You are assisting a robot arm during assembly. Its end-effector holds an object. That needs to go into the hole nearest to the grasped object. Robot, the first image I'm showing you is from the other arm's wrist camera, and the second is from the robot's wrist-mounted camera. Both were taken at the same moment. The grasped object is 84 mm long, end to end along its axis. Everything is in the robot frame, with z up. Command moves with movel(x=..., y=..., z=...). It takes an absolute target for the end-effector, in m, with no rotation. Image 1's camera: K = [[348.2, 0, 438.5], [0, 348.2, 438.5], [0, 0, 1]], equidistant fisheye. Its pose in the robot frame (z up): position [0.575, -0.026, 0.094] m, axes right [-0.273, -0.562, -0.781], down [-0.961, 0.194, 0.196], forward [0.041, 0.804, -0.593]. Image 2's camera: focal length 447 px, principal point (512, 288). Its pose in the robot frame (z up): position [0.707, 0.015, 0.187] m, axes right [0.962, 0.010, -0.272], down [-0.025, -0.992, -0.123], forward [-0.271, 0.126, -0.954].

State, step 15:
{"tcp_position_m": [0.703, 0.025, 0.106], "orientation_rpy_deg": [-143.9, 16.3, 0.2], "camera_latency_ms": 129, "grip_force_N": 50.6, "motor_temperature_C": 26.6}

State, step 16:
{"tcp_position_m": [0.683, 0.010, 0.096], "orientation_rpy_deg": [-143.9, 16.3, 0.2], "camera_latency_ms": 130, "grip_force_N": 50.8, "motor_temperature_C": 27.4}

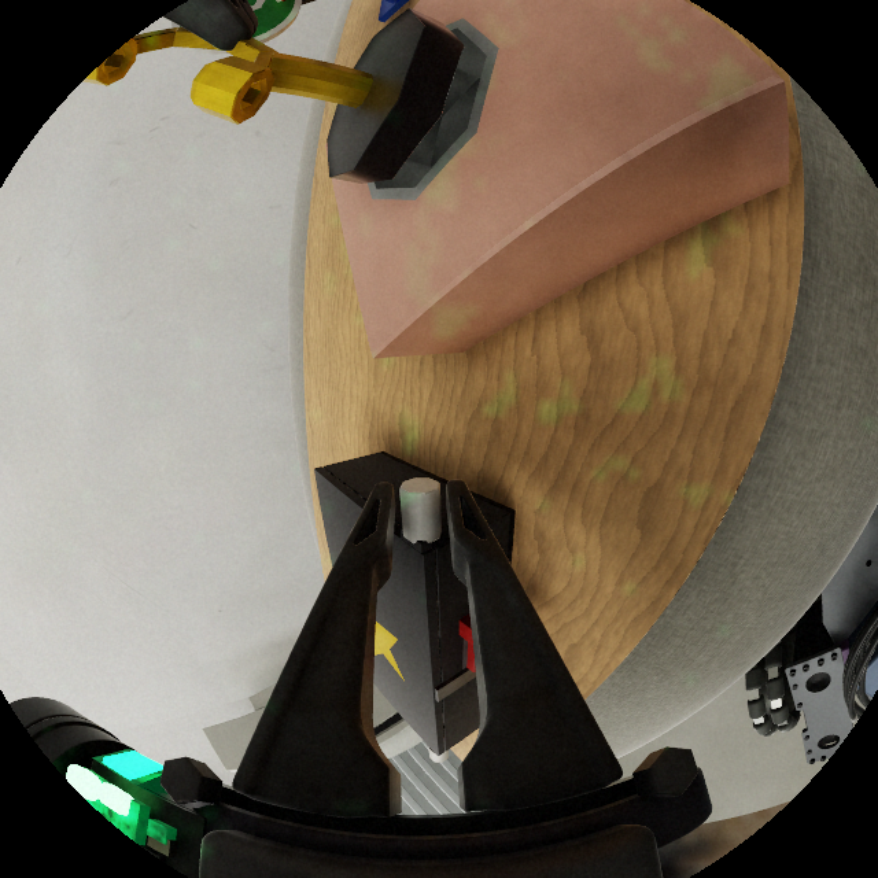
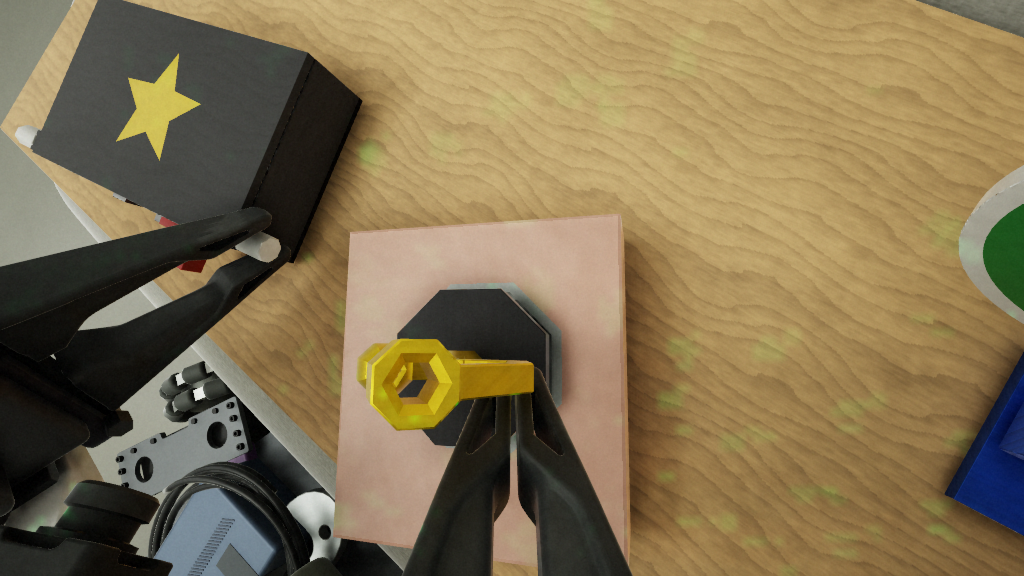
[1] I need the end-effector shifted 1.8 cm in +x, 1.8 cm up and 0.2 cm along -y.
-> movel(x=0.701, y=0.008, z=0.114)

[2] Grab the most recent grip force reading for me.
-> 50.8 N

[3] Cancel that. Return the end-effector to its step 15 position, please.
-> movel(x=0.703, y=0.025, z=0.106)

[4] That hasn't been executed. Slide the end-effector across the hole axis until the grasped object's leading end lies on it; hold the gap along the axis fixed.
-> movel(x=0.683, y=0.010, z=0.096)
